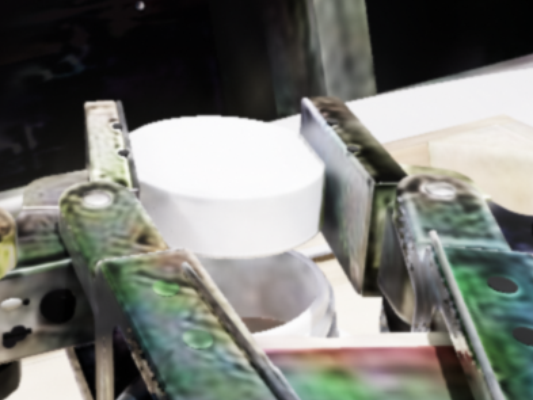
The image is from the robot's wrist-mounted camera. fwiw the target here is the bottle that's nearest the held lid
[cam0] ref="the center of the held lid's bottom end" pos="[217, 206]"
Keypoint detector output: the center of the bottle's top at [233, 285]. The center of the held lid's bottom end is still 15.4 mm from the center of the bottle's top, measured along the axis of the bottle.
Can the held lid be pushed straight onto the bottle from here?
Not yet. Tilt the held lid's upper end 9° to the left, pivoting on its lower end. Move the held lid 0.7 mm to the right and 3.3 mm toward the viewer. Then slide it straight on.
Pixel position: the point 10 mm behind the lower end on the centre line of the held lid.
[217, 159]
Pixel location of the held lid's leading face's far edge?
[210, 165]
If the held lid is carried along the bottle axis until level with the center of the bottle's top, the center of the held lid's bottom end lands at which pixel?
[228, 276]
